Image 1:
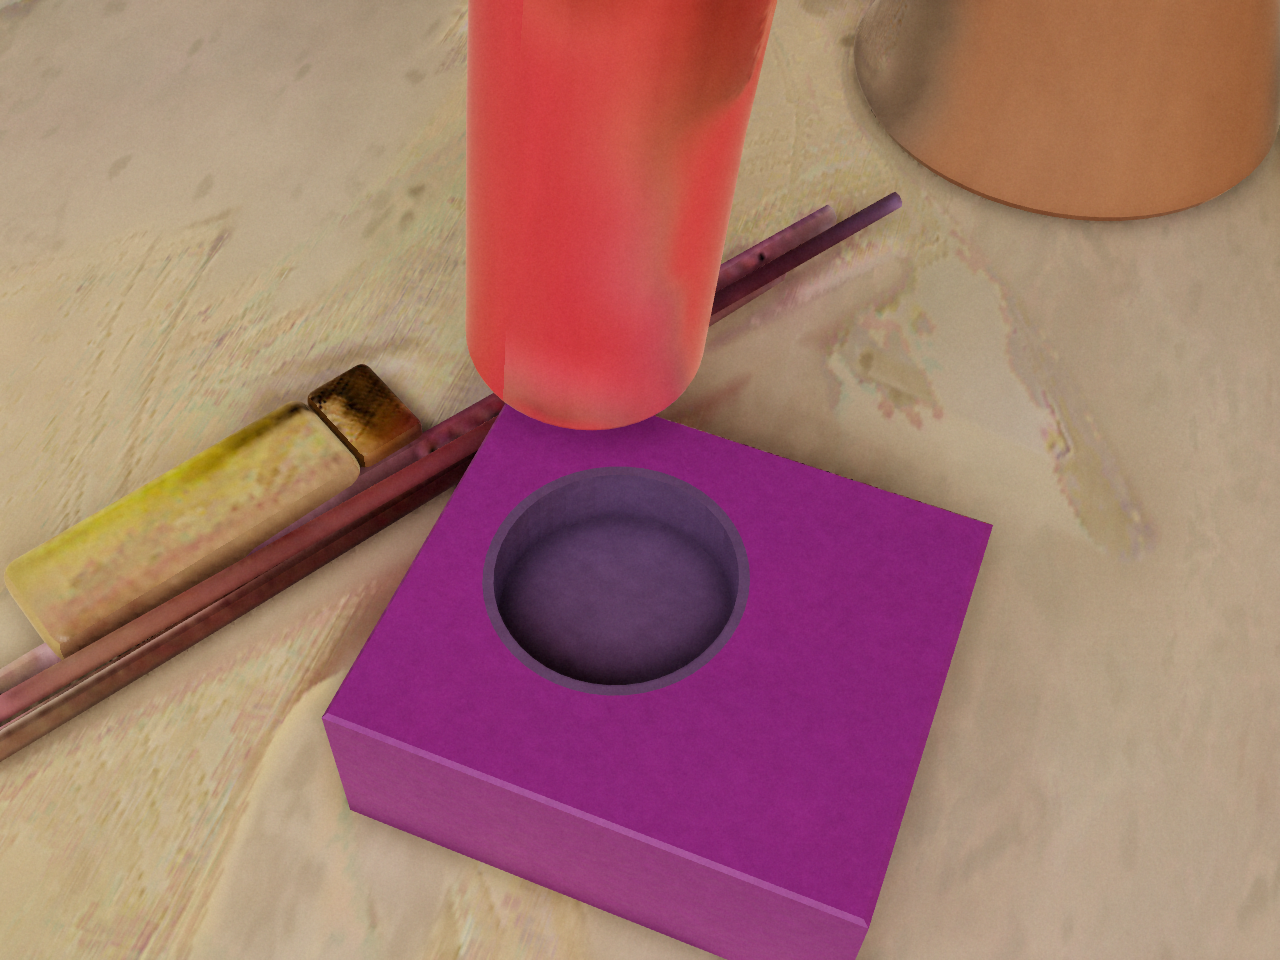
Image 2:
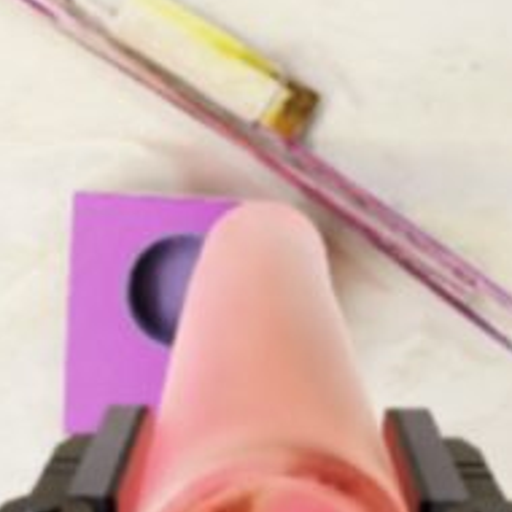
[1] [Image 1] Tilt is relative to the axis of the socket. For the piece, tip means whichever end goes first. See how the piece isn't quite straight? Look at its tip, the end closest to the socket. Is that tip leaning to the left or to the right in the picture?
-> Left
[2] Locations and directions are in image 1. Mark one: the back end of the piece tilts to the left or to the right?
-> right
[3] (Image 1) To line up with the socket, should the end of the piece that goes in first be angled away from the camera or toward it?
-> toward
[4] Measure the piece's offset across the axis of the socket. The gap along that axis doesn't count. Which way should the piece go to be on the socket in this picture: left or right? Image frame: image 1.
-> right
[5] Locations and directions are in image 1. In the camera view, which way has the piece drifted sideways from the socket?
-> To the left
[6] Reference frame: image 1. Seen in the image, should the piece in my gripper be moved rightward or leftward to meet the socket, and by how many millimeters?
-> Rightward, 5.2 mm
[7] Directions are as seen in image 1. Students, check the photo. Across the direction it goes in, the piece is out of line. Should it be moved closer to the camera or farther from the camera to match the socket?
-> Closer
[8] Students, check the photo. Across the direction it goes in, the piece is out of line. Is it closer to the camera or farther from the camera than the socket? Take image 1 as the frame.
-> Farther
